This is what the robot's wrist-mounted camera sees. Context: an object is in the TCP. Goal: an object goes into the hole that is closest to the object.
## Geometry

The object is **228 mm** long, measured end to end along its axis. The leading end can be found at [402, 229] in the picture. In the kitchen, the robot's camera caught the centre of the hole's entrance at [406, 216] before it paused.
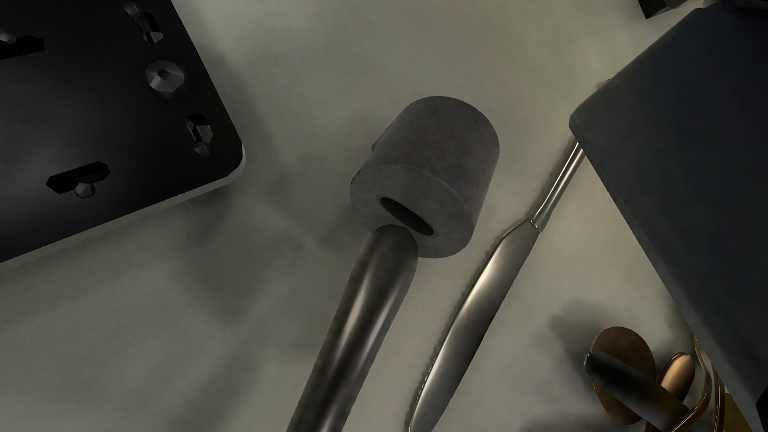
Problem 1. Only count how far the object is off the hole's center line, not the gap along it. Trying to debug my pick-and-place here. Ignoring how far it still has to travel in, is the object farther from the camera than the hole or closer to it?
Farther

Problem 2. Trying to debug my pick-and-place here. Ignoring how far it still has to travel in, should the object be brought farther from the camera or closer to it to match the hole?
Closer

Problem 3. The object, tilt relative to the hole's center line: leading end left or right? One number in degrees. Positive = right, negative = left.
-4

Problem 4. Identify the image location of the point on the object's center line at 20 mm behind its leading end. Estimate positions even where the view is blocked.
[378, 286]

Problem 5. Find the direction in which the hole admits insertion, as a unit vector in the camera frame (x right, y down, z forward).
[0.41, -0.70, 0.59]

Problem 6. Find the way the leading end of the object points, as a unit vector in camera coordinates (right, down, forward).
[0.35, -0.73, 0.59]

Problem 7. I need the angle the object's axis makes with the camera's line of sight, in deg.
55

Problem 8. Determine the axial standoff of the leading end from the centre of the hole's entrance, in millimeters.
3.1

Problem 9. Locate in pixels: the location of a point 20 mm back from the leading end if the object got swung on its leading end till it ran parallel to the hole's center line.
[374, 284]

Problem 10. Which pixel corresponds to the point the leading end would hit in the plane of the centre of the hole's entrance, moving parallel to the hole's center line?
[406, 222]
